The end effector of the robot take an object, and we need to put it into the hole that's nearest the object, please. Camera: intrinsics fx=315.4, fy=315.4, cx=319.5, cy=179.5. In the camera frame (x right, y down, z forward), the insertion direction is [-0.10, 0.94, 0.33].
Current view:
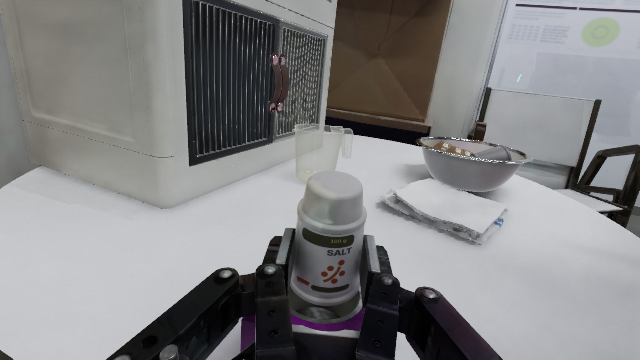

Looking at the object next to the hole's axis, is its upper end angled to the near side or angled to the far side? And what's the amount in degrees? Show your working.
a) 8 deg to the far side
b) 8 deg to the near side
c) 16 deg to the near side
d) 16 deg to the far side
If it were straight, the object would be seen about 54° from end-on
It's seen about 46° from end-on
Its upper end leans 54 - 46 = 8° to the near side, so its bottom points to the far side
Final answer: b
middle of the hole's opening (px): (320, 290)
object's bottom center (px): (324, 277)
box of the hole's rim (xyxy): [281, 266, 359, 319]
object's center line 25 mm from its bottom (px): (327, 245)
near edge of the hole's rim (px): (316, 319)
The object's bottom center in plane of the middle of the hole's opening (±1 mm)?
no
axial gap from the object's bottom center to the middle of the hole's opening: 9.3 mm
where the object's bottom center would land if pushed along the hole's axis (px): (322, 290)
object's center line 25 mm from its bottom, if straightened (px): (328, 242)
